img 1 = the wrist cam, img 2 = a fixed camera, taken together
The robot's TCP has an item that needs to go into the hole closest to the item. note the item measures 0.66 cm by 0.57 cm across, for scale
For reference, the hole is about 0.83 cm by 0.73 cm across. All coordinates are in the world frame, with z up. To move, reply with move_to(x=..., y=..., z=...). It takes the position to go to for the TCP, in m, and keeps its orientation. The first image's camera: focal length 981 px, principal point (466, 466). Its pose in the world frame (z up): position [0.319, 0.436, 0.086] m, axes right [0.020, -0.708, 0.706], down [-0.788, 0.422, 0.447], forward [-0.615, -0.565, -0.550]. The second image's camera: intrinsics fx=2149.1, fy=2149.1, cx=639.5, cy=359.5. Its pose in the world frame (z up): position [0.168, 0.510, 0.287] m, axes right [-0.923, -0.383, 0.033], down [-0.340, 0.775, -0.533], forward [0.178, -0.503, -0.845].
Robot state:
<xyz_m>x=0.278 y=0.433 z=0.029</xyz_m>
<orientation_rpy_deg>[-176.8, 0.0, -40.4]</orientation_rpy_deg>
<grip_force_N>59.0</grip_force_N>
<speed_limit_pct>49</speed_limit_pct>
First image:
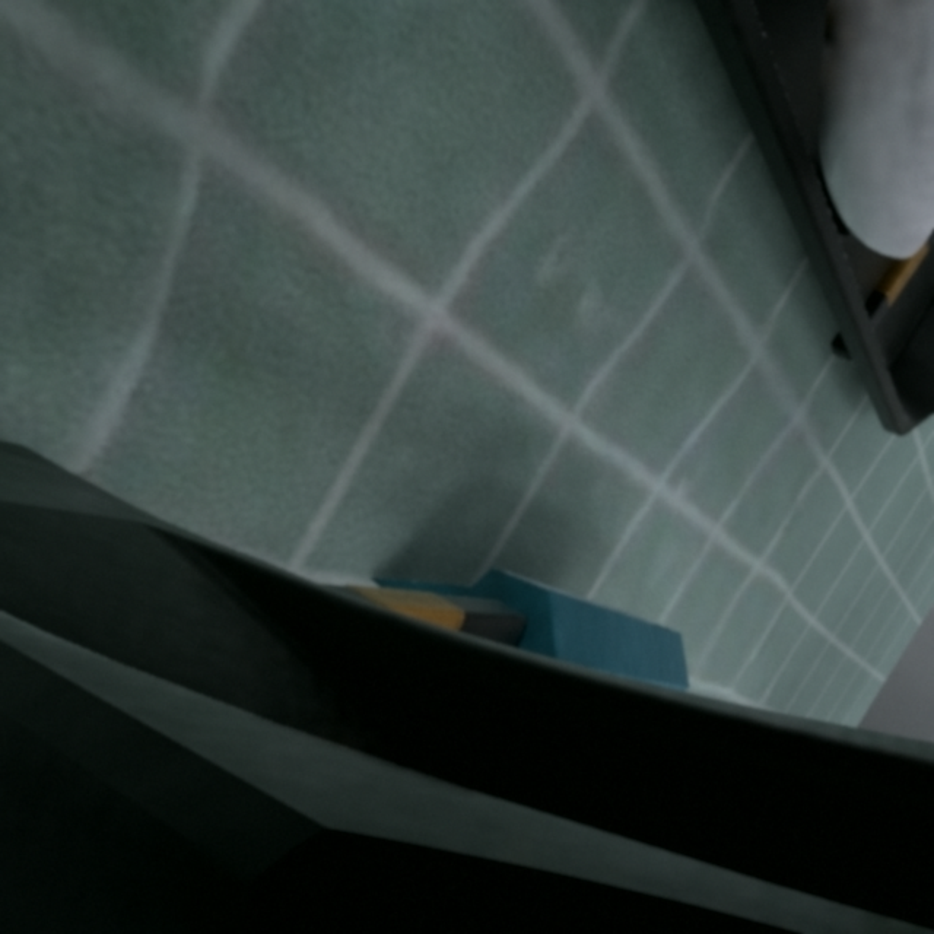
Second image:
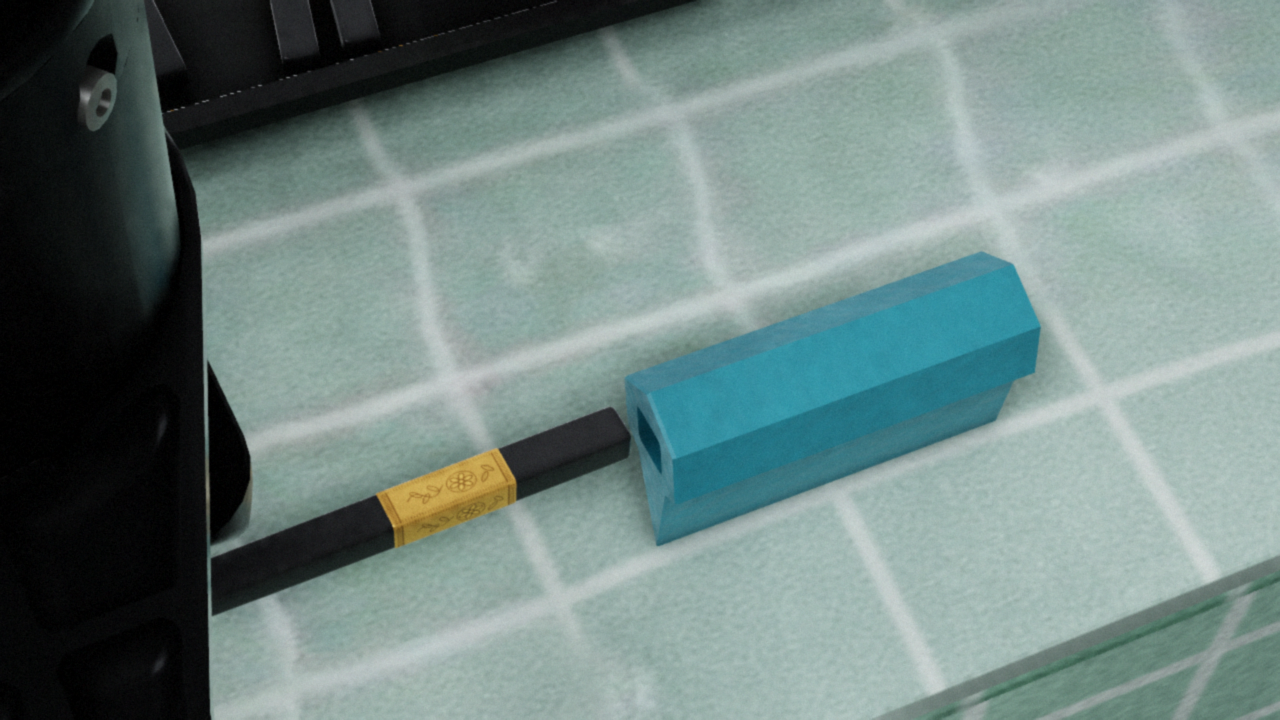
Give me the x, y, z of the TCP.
x=0.278 y=0.433 z=0.029

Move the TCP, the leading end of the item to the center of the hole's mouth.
move_to(x=0.274, y=0.432, z=0.027)
